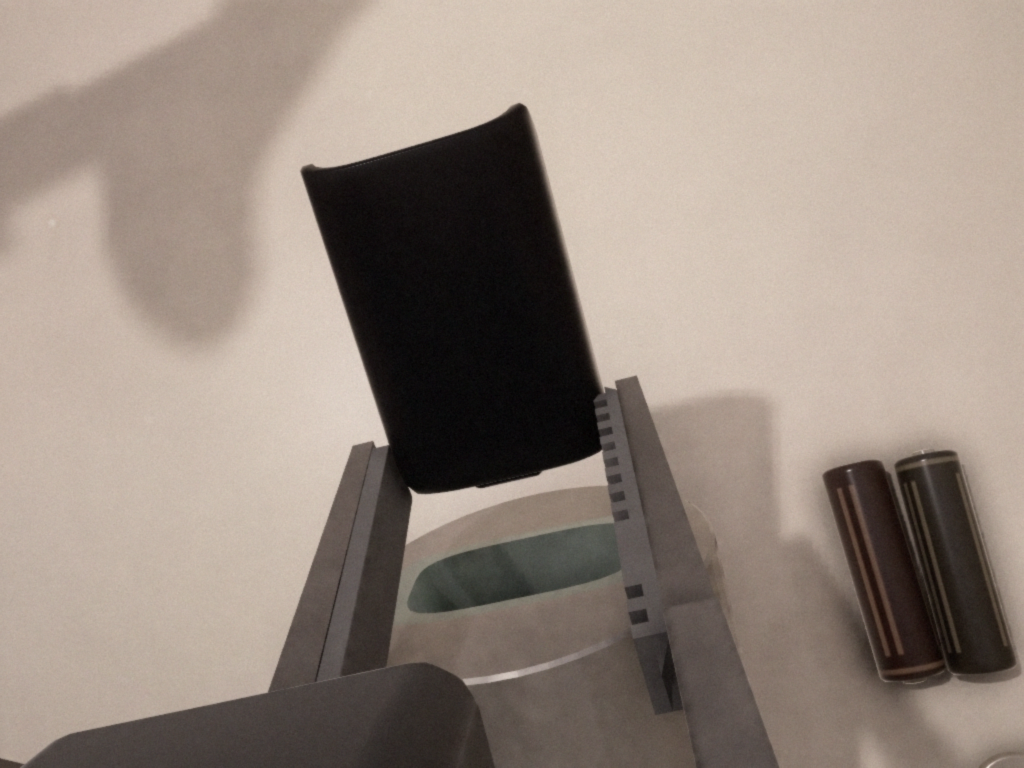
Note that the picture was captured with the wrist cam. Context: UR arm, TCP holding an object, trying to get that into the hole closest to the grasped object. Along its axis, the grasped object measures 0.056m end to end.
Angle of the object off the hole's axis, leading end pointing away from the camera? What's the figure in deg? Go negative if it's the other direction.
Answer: 0.5
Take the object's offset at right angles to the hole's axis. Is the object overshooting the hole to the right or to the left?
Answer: right
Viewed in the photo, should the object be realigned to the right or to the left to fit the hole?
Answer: Left
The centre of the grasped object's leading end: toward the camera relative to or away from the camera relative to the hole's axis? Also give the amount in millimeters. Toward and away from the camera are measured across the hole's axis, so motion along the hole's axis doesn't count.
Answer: away, 2.5 mm
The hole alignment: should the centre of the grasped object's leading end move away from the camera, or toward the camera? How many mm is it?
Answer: toward, 2.5 mm
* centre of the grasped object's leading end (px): (512, 468)
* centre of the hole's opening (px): (520, 566)
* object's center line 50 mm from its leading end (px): (426, 173)
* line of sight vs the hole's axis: 65.7 degrees
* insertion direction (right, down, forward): [0.26, 0.94, 0.23]
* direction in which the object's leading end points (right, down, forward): [0.27, 0.93, 0.24]
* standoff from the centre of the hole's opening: 16.1 mm
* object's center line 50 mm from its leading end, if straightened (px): (428, 173)
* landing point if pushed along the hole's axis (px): (537, 554)
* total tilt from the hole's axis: 0.5 degrees
